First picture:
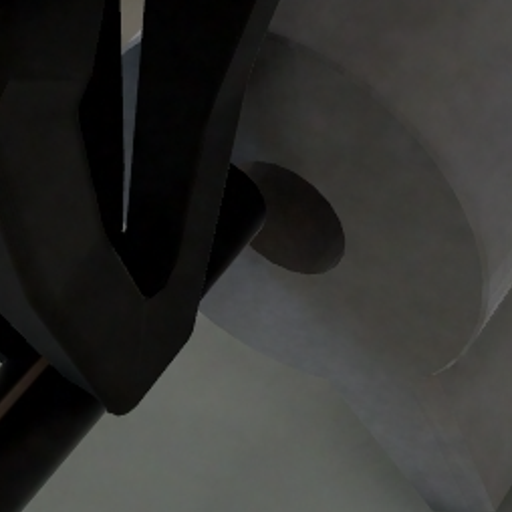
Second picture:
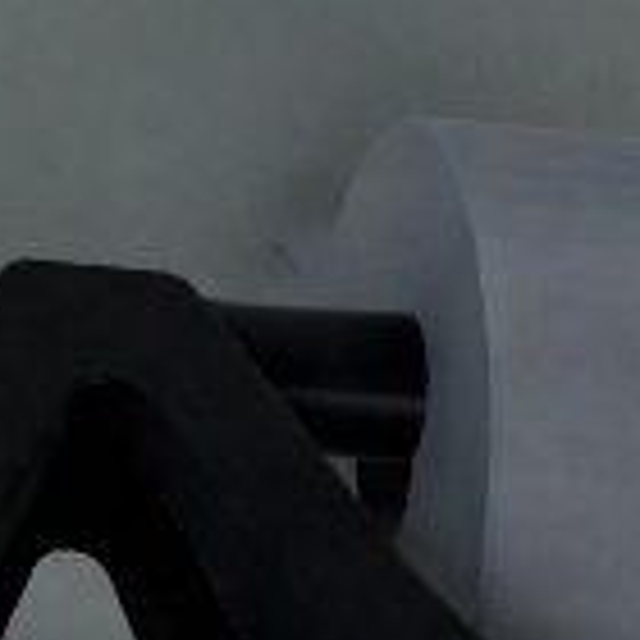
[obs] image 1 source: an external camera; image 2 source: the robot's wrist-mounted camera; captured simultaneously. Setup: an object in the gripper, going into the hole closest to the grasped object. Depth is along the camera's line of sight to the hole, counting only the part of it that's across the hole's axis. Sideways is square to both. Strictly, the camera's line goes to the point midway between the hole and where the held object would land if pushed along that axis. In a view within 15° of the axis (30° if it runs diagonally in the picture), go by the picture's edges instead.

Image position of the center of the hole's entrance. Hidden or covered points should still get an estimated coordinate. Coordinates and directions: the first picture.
[283, 219]
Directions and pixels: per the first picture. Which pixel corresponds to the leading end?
[224, 196]
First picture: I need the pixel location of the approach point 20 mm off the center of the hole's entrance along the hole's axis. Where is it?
[190, 331]
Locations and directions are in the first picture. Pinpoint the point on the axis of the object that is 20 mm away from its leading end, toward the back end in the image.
[129, 304]
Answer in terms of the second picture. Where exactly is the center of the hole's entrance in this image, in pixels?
[383, 443]
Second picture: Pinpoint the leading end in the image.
[405, 386]
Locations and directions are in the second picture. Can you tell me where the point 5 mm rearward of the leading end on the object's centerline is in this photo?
[342, 381]
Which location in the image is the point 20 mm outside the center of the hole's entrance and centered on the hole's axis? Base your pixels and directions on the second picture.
[135, 423]
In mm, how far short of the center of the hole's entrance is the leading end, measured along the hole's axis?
0.3 mm
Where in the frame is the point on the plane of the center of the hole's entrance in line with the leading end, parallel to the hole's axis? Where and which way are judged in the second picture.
[408, 386]
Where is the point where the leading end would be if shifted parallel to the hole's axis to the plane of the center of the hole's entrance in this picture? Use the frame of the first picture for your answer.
[225, 194]
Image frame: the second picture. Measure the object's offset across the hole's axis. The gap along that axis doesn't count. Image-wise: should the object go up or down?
Down
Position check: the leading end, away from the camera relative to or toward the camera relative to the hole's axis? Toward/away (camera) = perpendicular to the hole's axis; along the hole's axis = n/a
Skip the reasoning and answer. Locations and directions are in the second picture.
Toward
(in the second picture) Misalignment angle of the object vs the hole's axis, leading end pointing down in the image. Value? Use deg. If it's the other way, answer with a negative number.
-1
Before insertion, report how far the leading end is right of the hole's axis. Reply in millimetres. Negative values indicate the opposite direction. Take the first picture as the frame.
-6.8
